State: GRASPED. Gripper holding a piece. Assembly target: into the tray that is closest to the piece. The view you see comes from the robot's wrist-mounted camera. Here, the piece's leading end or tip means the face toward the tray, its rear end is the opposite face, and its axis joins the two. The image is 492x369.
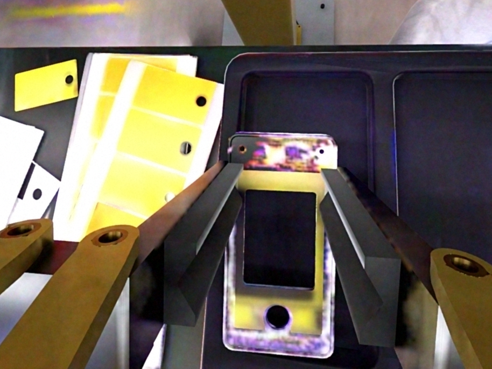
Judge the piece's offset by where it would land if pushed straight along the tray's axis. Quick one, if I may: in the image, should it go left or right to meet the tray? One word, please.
right

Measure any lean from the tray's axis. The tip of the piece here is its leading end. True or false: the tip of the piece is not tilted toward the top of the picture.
False

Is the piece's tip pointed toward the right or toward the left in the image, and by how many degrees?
Toward the left, 4°

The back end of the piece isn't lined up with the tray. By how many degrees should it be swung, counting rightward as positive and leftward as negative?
-4°

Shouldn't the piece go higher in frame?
Yes
